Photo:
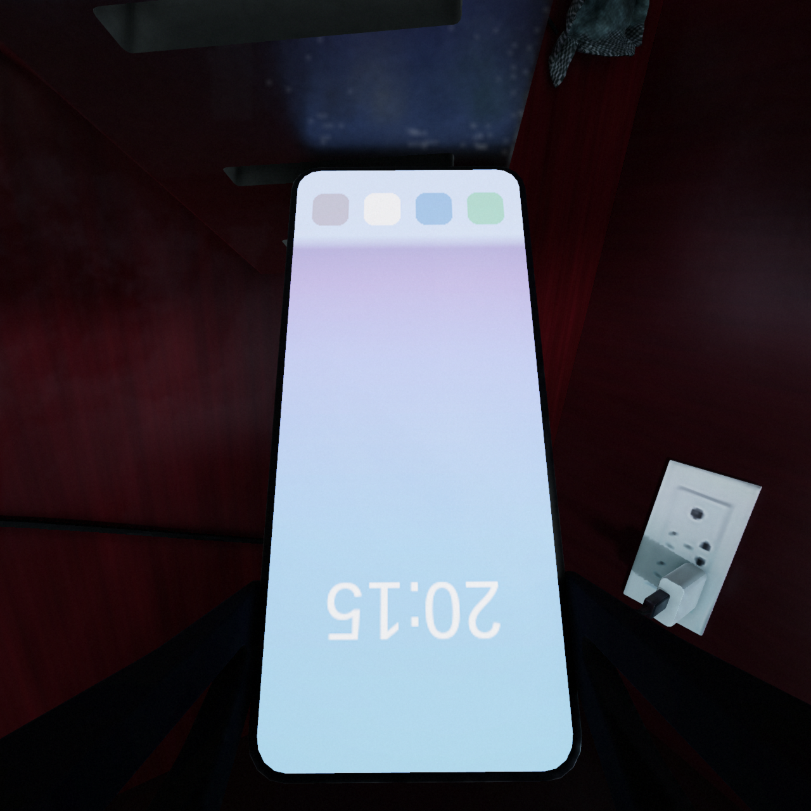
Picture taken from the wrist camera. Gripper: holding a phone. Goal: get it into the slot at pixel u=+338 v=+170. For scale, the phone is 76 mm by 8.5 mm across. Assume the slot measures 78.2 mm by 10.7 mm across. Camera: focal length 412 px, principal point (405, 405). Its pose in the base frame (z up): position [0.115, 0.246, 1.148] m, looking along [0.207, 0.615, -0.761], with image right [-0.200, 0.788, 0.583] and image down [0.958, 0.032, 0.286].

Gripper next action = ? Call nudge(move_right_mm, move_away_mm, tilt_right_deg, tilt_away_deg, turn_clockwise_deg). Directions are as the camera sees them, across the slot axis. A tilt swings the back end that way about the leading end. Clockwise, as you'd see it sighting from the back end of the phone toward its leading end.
nudge(-23.4, 4.1, 1, 12, -5)
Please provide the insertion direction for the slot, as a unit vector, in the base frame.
[-0.94, 0.00, -0.34]
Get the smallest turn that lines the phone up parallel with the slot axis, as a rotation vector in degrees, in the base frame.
[-2, 9, 7]
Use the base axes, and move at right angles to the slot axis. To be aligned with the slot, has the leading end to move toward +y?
No
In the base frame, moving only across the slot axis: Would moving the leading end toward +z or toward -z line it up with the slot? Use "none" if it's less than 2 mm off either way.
-z
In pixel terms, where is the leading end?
(408, 174)
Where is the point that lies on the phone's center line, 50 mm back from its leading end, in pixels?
(409, 308)
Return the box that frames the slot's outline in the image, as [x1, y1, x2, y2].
[220, 152, 454, 186]
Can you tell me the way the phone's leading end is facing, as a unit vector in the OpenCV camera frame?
[-0.01, -0.96, 0.26]
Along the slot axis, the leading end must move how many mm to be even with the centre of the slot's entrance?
3.2 mm
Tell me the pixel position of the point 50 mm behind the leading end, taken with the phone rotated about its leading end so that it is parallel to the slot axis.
(409, 320)
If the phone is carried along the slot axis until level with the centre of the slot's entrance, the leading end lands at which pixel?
(407, 165)
